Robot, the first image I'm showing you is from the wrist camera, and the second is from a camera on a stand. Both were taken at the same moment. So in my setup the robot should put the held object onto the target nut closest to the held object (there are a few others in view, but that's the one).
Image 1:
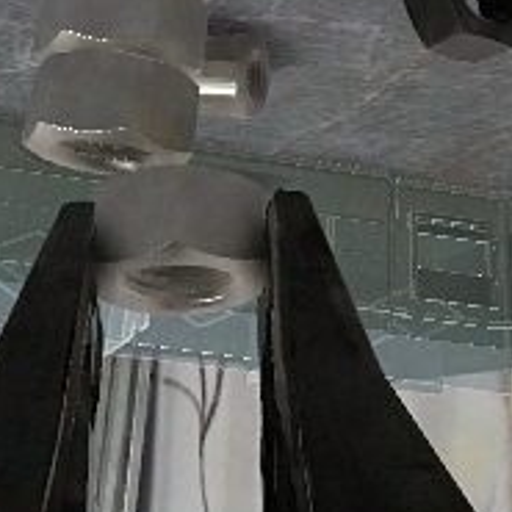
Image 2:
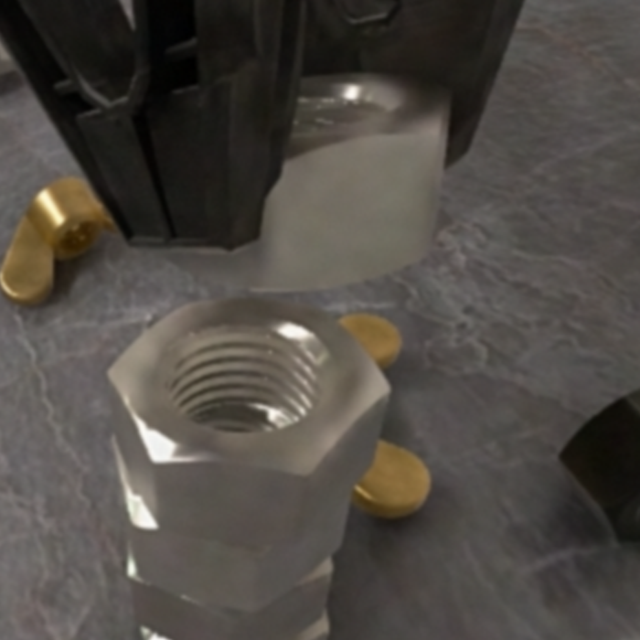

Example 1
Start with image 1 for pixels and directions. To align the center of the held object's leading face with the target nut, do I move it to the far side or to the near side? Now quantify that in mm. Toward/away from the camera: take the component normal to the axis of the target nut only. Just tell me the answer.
5.6 mm to the far side

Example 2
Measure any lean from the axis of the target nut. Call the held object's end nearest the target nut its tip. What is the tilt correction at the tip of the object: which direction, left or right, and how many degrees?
Right, 5.7°

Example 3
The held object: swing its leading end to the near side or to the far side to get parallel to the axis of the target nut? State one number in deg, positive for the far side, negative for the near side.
-12.0
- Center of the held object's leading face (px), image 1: (178, 198)
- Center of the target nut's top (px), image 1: (105, 157)
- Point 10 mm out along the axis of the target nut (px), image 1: (95, 224)
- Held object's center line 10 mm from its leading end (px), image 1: (178, 267)
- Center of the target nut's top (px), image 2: (242, 368)
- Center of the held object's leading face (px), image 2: (299, 243)
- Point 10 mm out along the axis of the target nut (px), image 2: (246, 283)
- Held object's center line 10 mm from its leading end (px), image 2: (300, 139)
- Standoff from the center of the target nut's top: 6.1 mm
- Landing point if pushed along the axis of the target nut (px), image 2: (294, 293)
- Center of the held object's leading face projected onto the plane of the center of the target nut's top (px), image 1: (182, 157)
